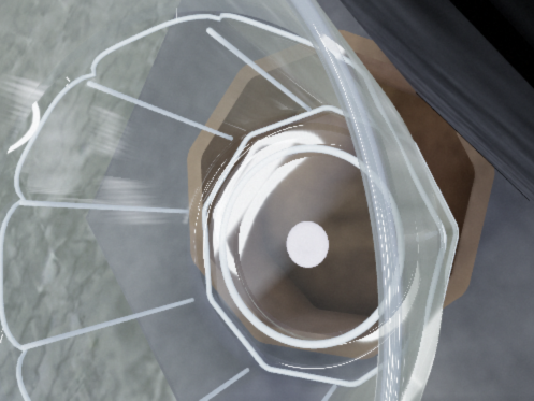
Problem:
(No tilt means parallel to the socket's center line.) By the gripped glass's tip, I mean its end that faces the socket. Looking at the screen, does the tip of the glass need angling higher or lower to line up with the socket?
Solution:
Lower
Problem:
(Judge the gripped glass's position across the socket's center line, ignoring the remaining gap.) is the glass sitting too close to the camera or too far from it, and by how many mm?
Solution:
too close to the camera, 2.7 mm
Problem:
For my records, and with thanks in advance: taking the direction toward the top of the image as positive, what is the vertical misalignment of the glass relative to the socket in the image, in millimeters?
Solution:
-12.7 mm
